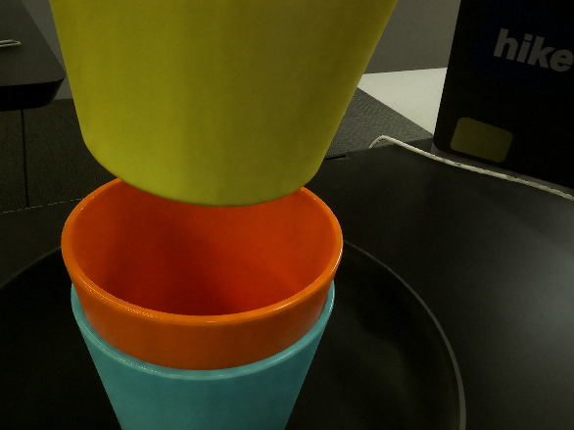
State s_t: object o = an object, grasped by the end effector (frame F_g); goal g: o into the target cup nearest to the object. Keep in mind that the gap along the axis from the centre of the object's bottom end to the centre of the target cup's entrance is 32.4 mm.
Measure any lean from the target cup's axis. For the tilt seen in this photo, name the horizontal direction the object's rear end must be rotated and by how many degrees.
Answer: Left, 5.0°
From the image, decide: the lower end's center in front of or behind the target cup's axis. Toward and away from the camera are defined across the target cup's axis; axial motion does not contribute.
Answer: In front
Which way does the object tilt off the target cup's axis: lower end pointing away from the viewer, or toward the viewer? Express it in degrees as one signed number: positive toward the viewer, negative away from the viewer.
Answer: -6.2
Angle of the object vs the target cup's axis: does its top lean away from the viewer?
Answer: No
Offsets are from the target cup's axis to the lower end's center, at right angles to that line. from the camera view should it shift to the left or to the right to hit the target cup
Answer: to the right
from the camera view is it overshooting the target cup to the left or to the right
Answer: to the left
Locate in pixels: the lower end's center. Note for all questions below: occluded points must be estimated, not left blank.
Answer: (207, 137)
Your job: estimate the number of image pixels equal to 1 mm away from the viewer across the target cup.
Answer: 2.0
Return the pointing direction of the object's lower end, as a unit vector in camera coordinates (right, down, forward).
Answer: [-0.22, 0.74, 0.64]
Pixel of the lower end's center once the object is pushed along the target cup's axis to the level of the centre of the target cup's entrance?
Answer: (206, 246)
